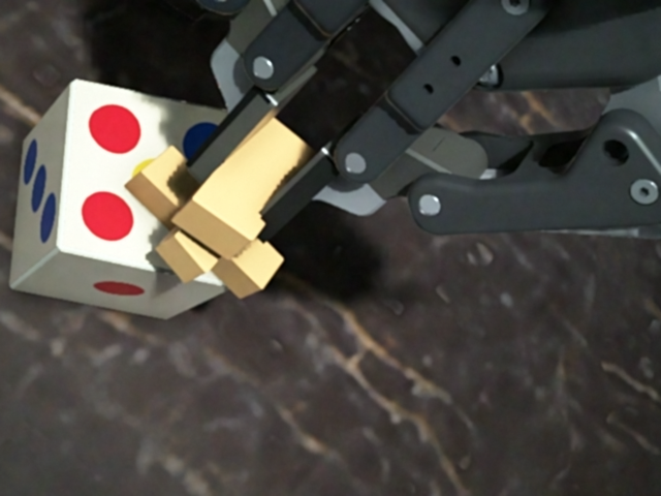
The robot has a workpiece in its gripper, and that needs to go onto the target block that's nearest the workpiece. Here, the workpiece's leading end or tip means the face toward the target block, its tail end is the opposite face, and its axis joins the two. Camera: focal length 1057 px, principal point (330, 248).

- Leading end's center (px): (234, 197)
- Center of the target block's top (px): (238, 203)
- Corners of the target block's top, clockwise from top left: (266, 137), (298, 171), (207, 273), (172, 237)
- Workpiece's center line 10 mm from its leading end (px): (250, 182)
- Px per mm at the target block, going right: 3.5
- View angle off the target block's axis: 30°
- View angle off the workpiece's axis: 35°
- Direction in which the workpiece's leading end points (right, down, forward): [-0.49, 0.35, 0.80]
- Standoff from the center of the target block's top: 2.8 mm
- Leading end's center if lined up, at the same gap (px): (242, 200)
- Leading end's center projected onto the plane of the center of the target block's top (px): (229, 200)
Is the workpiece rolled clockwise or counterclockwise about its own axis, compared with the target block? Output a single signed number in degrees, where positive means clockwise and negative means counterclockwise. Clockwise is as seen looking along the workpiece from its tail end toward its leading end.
-3
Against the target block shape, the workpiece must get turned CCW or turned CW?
CW
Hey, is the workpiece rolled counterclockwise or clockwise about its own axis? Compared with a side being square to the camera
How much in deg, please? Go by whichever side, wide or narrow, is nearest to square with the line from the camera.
7° counterclockwise
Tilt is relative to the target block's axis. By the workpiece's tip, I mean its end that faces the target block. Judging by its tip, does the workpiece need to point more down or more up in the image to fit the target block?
up
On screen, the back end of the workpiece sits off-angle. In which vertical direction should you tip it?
Down
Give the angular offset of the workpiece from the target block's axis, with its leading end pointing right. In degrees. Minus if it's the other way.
+1
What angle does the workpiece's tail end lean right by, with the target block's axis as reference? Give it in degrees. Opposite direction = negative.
-1
